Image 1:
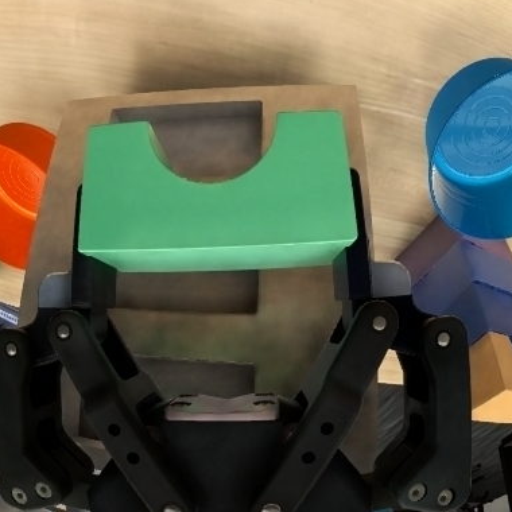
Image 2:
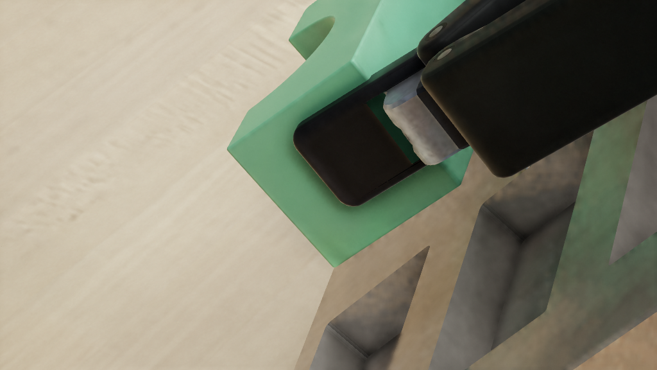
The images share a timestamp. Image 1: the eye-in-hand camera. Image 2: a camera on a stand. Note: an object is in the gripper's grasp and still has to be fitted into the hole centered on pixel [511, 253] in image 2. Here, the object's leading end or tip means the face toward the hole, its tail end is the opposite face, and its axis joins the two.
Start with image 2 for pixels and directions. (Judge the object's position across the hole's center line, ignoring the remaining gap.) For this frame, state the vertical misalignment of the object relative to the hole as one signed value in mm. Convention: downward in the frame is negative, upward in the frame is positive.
+5.5 mm
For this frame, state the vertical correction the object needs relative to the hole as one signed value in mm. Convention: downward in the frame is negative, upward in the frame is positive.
-5.5 mm
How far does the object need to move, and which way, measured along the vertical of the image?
5.5 mm toward the bottom
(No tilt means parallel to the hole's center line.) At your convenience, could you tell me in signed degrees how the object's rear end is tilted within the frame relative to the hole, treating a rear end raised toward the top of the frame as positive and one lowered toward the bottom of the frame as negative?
+6°
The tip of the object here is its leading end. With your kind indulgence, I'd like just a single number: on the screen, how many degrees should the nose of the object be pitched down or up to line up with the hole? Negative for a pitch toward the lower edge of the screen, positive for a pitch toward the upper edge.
+6°
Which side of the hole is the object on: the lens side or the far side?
the far side
